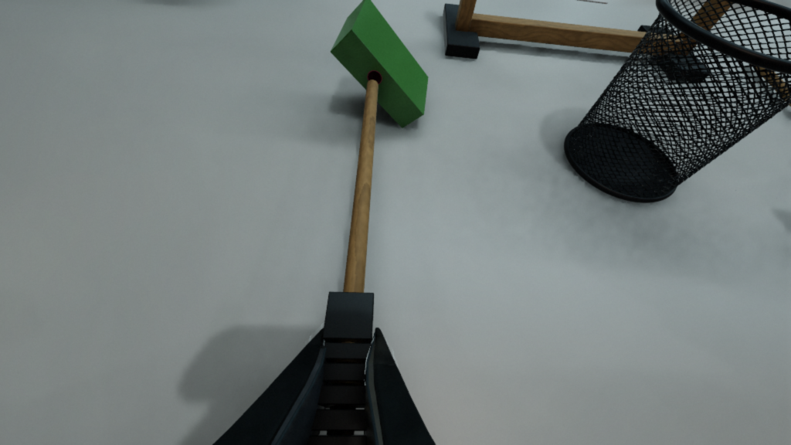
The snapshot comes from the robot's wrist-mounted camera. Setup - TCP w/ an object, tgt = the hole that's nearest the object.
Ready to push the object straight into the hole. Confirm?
Not yet. Swing the object's tail end 6 degrees to the left and 5 degrees away from the viewer, pivoting on its leading end. Shift the object 2.9 mm toward the viewer. Then push it straight in.
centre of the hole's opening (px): (374, 77)
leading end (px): (372, 84)
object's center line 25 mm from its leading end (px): (370, 104)
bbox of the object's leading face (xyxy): [366, 78, 378, 89]
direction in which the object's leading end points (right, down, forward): [0.00, -0.81, 0.59]
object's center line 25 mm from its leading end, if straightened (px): (366, 106)
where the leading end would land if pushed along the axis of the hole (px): (373, 81)
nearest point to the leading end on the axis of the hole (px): (373, 80)
